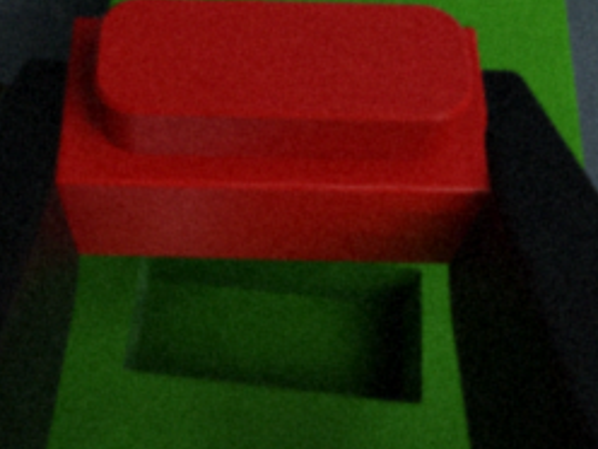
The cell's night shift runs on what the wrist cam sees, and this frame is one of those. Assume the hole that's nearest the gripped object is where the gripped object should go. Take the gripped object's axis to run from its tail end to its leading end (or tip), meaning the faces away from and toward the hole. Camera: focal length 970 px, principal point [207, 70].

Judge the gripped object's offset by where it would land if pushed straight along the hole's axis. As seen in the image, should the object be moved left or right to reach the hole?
Right
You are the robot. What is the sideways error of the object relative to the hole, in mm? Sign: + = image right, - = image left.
-4 mm
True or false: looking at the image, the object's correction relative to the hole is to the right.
True
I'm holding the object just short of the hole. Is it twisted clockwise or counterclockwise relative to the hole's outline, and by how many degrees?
Counterclockwise, 5 degrees.
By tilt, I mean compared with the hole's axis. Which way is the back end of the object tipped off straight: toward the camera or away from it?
The back end is tipped toward the camera.
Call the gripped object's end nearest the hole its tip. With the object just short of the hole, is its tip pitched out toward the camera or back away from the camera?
Back away from the camera
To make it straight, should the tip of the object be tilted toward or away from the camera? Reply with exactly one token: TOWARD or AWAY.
TOWARD
